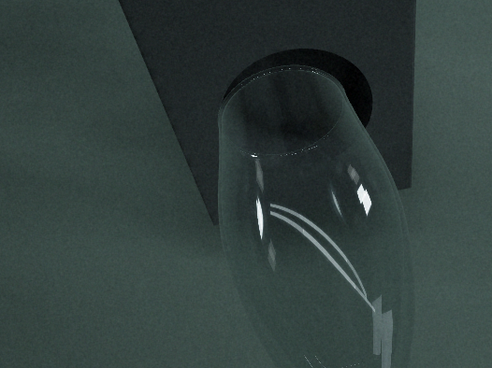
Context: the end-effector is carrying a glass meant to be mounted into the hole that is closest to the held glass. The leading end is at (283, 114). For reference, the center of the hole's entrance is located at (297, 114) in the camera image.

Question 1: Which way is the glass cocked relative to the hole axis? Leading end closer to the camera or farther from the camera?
closer

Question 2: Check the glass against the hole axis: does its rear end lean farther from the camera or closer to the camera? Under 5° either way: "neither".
farther

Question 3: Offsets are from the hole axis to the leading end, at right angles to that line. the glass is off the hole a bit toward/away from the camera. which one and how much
toward, 5.2 mm

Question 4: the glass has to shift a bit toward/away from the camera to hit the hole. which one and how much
away, 5.2 mm

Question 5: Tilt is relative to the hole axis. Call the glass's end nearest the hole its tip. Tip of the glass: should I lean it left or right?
Right.
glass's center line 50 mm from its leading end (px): (312, 227)
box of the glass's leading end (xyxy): [217, 63, 346, 155]
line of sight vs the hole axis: 40°
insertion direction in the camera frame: [-0.13, -0.68, 0.72]
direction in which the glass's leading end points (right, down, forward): [-0.20, -0.76, 0.61]
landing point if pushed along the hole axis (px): (282, 107)
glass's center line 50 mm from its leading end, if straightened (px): (301, 217)
